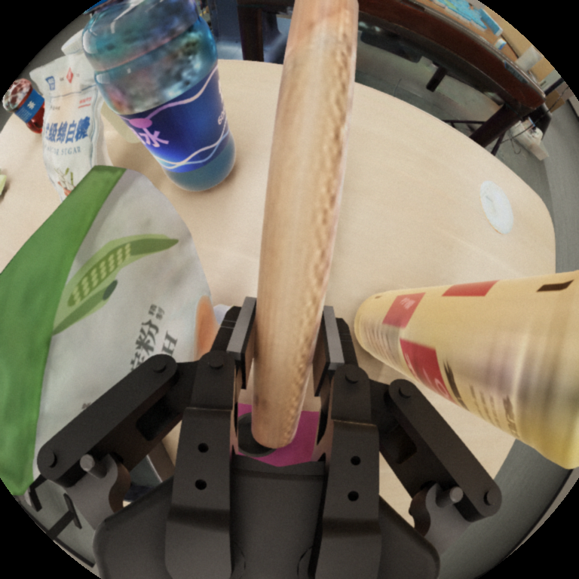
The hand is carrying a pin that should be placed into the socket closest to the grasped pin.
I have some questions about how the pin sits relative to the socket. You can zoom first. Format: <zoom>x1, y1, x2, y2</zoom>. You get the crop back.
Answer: <zoom>160, 320, 370, 530</zoom>
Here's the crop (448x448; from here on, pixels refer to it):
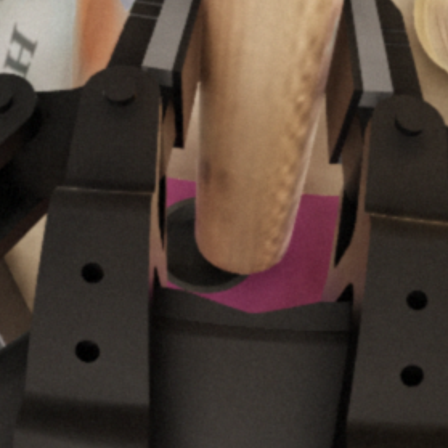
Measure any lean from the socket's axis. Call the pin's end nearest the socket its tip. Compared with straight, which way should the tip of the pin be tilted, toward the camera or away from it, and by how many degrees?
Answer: Away from the camera, 10°
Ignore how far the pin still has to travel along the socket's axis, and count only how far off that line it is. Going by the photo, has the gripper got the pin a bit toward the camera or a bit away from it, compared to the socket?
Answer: A bit away from the camera, 1.1 mm.
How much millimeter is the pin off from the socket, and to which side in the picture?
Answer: 10.9 mm to the right
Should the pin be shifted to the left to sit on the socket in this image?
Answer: Yes
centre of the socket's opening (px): x=204, y=243
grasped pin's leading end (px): x=242, y=237
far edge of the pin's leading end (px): x=244, y=202
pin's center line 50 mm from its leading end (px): x=258, y=116
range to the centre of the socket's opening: 16.1 cm
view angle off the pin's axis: 35 degrees
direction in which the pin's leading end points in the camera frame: [-0.11, 0.93, 0.36]
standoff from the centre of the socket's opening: 5.0 mm
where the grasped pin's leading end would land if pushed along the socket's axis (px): x=241, y=243
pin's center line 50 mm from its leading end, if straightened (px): x=257, y=144
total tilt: 10 degrees
